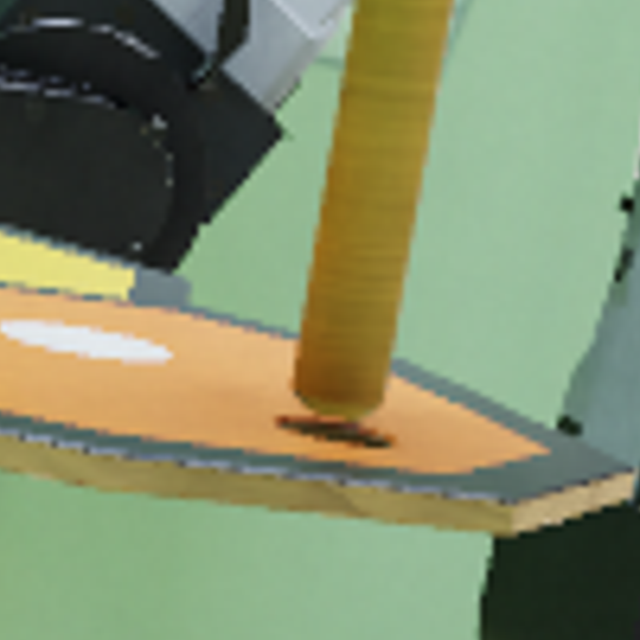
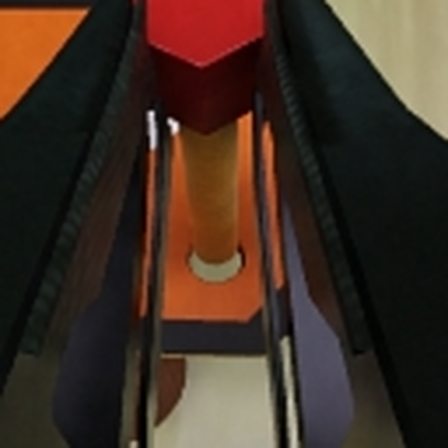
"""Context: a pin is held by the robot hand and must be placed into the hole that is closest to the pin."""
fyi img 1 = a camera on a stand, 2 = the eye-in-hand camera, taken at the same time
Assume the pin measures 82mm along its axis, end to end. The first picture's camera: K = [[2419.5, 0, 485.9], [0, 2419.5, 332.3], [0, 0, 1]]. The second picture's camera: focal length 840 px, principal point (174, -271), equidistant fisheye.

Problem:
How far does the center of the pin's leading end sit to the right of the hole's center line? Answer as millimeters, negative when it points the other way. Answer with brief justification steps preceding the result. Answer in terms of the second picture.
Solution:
Leading end at (215, 248), hole at (215, 258)
Gap along the axis ≈ 1.3 mm
Pushed straight in, it lands at (215, 250)
Its miss has a component of 0.7 px to the right
Scale that way ≈ 5.46 px/mm
Offset = 0.7 / 5.46 = 0.1 mm
Final answer: 0.1

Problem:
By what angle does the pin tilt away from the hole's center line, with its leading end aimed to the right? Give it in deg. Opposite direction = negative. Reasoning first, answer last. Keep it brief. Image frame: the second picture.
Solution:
Leading end at (215, 248)
50 mm back along its center line: (208, 133)
If it were straight, that would be at (213, 133)
The difference has a component of 4.8 px to the left
At about 7.44 px/mm, that's 4.8 / 7.44 = 0.6 mm
Its top leans asin(0.6 / 50) = 1° that way, so its leading end points to the right
Final answer: 1

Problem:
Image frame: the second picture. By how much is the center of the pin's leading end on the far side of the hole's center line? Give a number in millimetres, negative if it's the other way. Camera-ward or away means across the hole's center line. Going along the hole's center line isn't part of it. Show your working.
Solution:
The second picture: leading end at (215, 248), hole at (215, 258)
The first picture: leading end at (334, 413), hole at (336, 432)
Let g be the gap along the axis, d the offset away from the second picture's camera, and s the offset to the right in the second picture
s ≈ 0.1 mm
In the second picture it looks 2.0 mm out along the axis: 0.31 g + 0.95 d = 2.0
In the first picture it looks 1.6 mm out along the axis: 0.99 g + 0.16 d + 0.06 s = 1.6
Solving: g = 1.3 mm, d = 1.7 mm
Final answer: 1.7
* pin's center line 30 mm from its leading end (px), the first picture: (395, 55)
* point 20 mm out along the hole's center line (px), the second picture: (214, 222)
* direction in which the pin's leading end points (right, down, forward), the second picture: [0.06, 0.81, 0.58]
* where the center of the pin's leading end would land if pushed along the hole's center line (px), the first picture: (331, 428)
